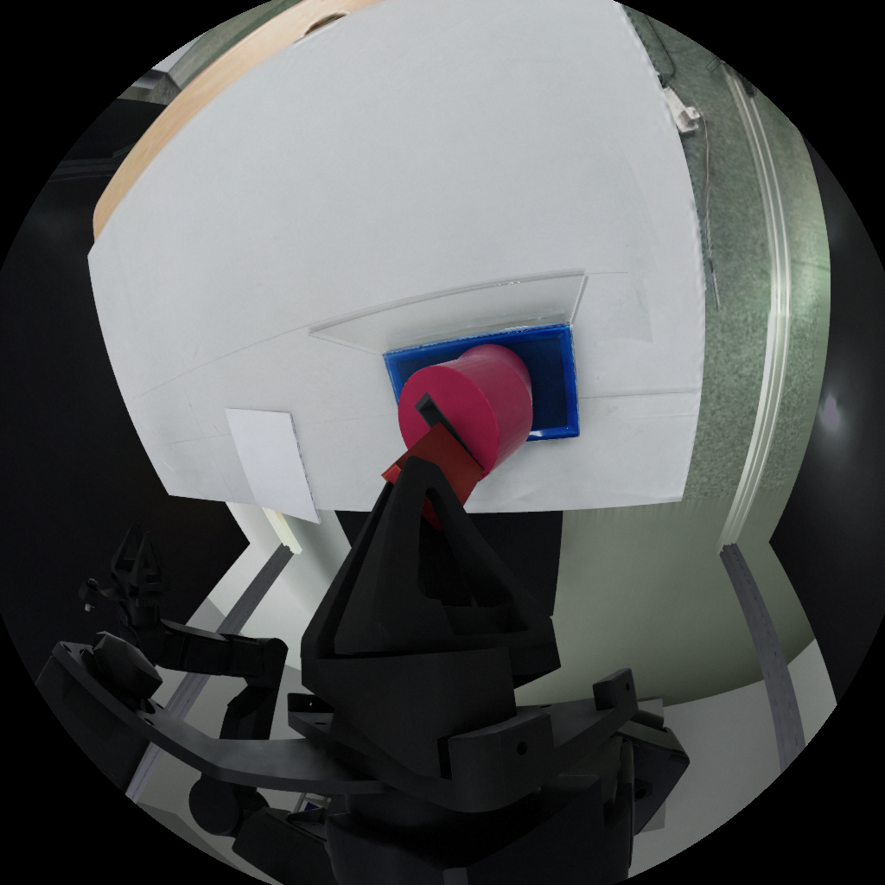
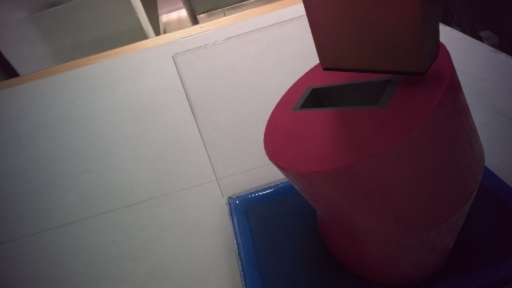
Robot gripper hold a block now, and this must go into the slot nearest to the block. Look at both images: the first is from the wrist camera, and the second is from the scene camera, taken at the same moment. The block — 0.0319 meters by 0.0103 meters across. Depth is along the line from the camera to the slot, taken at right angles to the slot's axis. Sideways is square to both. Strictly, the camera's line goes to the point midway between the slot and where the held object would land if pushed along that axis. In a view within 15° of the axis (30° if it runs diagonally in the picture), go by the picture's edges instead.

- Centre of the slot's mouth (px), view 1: [442, 429]
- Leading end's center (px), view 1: [456, 450]
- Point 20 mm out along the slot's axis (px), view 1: [416, 442]
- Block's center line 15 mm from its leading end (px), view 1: [444, 465]
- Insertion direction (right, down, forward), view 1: [0.61, -0.34, 0.72]
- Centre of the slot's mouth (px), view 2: [340, 95]
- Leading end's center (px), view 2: [375, 64]
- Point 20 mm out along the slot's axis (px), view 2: [310, 49]
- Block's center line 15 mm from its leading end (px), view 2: [367, 15]
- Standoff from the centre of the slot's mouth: 6.7 mm
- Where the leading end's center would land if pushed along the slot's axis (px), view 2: [383, 80]
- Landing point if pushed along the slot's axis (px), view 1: [464, 445]
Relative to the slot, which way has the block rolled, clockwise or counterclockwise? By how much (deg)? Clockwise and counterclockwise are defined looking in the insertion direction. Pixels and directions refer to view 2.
Clockwise, 1.5°
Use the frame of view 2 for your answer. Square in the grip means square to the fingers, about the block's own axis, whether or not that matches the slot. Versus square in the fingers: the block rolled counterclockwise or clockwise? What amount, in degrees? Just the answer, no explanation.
Clockwise, 0.3°
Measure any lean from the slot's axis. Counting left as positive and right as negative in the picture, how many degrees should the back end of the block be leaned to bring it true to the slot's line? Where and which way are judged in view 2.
14.7°
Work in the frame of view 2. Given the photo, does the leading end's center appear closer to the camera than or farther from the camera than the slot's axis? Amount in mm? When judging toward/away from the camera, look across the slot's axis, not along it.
Closer, 5.4 mm
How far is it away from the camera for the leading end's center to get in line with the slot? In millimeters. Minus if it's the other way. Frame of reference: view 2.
5.4
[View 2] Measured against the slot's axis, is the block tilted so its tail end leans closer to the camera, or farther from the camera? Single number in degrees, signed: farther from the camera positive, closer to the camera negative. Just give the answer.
-1.4
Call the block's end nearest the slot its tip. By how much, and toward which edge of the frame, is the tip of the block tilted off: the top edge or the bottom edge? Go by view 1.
10.1° toward the top edge
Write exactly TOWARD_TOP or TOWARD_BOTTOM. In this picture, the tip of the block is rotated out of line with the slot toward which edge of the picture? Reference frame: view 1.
TOWARD_TOP
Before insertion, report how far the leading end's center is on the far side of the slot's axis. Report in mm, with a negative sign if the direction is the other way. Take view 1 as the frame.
-7.4
